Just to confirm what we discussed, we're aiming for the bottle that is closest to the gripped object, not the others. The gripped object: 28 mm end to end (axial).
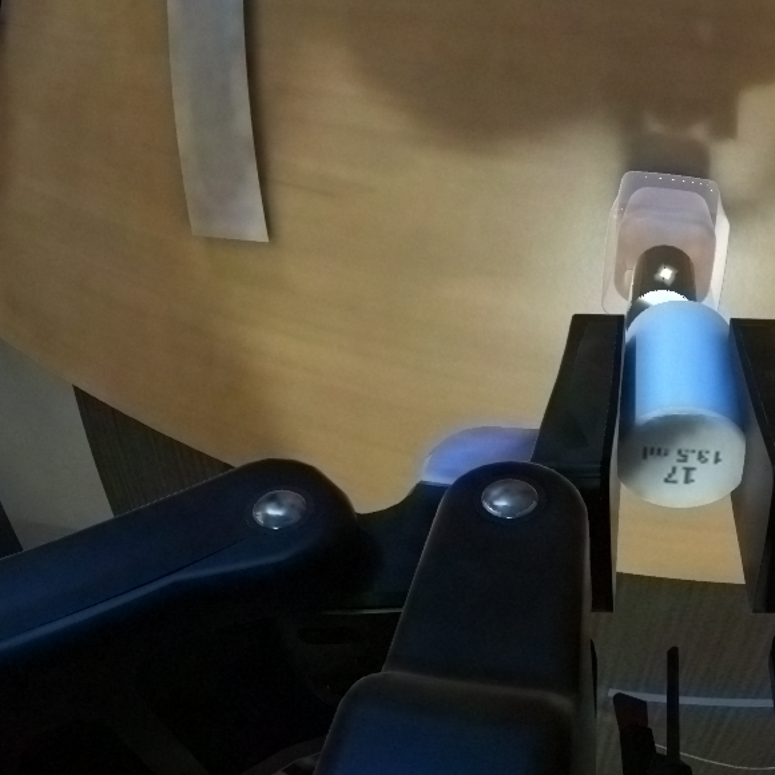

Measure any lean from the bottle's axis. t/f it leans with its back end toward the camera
false
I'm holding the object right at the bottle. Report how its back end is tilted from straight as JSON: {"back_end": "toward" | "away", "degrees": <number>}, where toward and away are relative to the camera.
{"back_end": "away", "degrees": 3}
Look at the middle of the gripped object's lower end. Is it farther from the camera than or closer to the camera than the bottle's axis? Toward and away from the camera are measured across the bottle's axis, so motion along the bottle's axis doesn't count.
Closer
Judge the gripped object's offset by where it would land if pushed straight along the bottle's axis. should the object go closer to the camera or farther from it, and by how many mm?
farther from the camera, 2.5 mm
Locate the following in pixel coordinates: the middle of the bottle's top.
(662, 324)
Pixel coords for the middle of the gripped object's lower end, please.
(679, 347)
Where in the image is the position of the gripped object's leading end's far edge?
(678, 392)
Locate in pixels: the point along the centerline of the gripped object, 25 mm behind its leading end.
(681, 450)
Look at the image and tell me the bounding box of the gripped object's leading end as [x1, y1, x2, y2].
[624, 299, 734, 392]
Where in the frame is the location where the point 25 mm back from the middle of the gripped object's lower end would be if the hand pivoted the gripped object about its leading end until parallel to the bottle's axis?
(681, 441)
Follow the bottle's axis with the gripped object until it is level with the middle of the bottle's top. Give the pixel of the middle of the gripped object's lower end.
(678, 312)
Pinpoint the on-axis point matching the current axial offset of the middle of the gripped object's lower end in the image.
(660, 361)
